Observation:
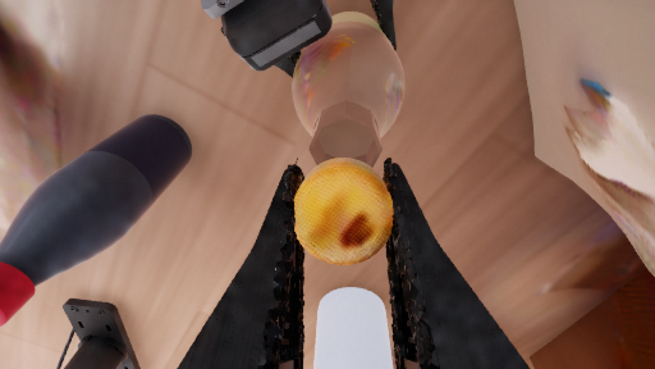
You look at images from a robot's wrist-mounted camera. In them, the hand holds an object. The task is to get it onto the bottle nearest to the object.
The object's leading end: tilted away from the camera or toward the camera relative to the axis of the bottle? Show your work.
If it were straight, the object would be seen about 35° from end-on
It's seen about 16° from end-on
Its tail end leans 35 - 16 = 19° toward the camera, so its leading end points away from the camera
Answer: away

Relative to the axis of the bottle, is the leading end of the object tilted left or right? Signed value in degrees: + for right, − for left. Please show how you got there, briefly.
Leading end at (343, 201)
10 mm back along its center line: (342, 209)
If it were straight, that would be at (342, 218)
The difference has a component of 0.0 px right
At about 3.02 px/mm, that's 0.0 / 3.02 = 0.0 mm
Its tail end leans asin(0.0 / 10) = 0° that way
Answer: 0

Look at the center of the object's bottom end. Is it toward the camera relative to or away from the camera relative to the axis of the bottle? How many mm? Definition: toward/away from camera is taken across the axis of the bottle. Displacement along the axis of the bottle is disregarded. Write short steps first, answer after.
Leading end at (343, 201), bottle at (345, 149)
Gap along the axis ≈ 10.6 mm
Pushed straight on, it lands at (343, 185)
Its miss has a component of 36.1 px away from the camera
Scale that way ≈ 2.34 px/mm
Offset = 36.1 / 2.34 = 15.4 mm
Answer: away, 15.4 mm
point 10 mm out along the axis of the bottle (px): (344, 162)
